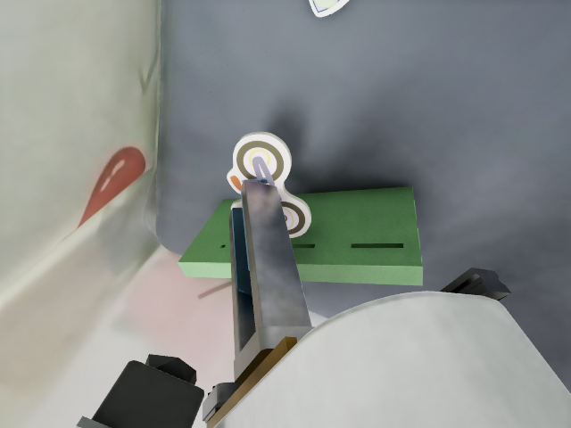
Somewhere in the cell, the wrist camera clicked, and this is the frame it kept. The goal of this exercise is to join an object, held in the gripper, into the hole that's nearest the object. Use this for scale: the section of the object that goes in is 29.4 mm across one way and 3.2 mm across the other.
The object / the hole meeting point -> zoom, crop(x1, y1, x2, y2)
crop(180, 110, 360, 290)
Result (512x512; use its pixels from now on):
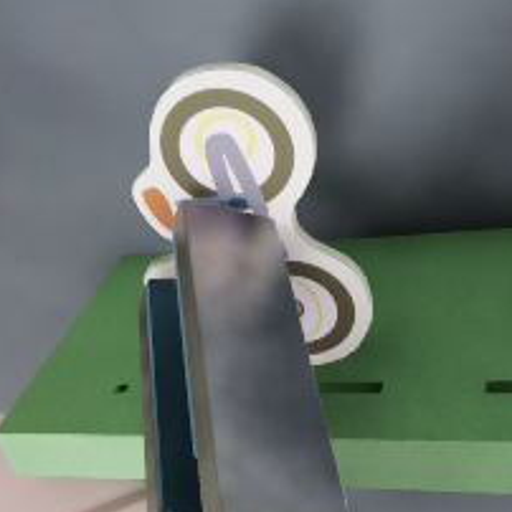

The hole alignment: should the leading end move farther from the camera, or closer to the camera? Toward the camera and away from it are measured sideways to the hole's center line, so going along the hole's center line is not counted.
farther

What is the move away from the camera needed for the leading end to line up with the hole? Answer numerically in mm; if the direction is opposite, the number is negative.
3

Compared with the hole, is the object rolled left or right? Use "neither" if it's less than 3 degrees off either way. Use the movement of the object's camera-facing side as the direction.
right

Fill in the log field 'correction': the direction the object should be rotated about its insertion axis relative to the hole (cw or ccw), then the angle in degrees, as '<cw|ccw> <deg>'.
cw 5.8

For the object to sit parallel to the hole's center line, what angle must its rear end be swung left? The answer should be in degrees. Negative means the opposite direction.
-1.2

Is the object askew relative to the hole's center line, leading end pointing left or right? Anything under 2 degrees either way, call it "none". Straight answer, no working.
none

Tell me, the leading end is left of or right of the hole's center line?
right

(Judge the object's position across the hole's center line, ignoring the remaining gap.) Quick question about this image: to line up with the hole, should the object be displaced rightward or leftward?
It should be displaced leftward.
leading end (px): [318, 360]
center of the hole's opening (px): [319, 387]
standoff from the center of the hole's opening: 10 mm
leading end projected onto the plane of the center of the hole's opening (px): [328, 394]
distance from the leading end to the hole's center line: 4 mm
